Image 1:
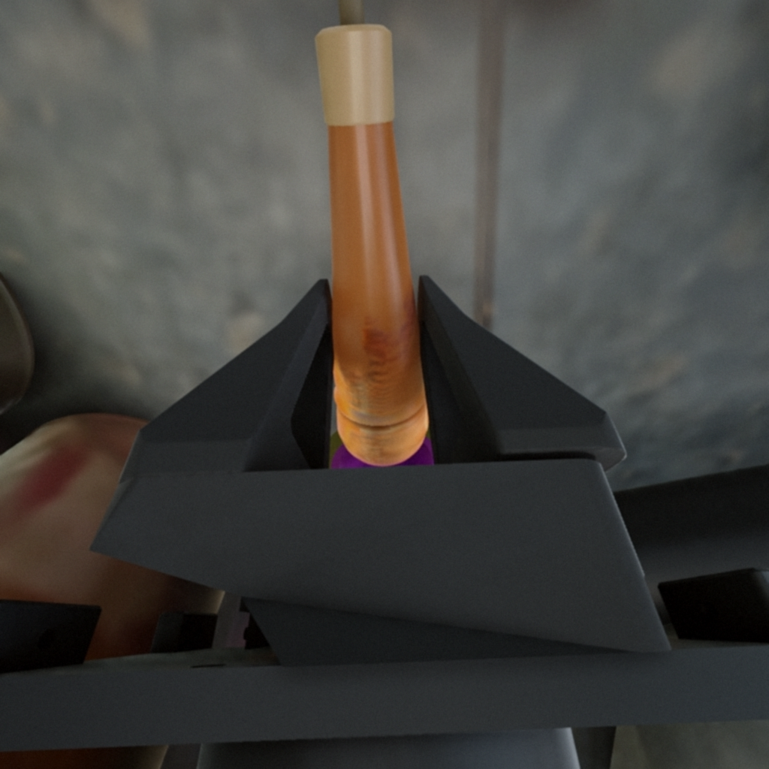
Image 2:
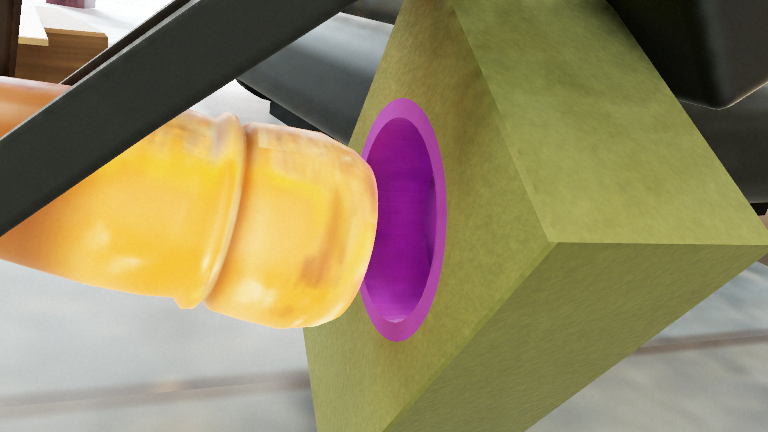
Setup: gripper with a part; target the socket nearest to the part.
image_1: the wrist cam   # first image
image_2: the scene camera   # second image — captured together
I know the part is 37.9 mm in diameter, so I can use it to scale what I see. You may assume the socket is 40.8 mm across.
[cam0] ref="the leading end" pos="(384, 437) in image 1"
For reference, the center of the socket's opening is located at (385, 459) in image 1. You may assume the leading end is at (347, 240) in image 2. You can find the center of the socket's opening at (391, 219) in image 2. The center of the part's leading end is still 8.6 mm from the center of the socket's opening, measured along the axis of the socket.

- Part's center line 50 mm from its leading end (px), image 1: (376, 343)
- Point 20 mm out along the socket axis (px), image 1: (382, 422)
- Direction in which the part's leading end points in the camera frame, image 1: [0.05, 0.76, 0.65]
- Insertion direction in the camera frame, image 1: [0.07, 0.87, 0.49]
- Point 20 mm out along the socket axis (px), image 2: (293, 216)
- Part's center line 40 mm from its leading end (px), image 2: (135, 194)
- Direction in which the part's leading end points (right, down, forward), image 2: [0.89, 0.21, 0.41]
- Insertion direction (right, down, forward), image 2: [0.93, 0.03, 0.37]
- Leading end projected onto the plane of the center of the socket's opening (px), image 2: (387, 240)
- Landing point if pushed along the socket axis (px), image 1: (385, 453)
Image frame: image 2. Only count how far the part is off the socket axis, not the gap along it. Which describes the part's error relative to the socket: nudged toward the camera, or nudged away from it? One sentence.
It's nudged away from the camera.
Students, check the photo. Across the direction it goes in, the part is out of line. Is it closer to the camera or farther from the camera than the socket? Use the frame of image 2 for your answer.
Farther
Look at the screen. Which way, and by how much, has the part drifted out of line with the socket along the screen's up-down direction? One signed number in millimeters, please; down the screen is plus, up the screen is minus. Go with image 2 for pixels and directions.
+4.3 mm
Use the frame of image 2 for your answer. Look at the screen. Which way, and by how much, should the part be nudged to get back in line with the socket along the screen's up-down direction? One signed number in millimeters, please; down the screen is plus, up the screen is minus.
-4.3 mm
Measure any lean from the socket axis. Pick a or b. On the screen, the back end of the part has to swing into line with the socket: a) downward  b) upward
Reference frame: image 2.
a
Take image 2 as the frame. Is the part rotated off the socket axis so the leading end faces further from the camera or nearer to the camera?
Further
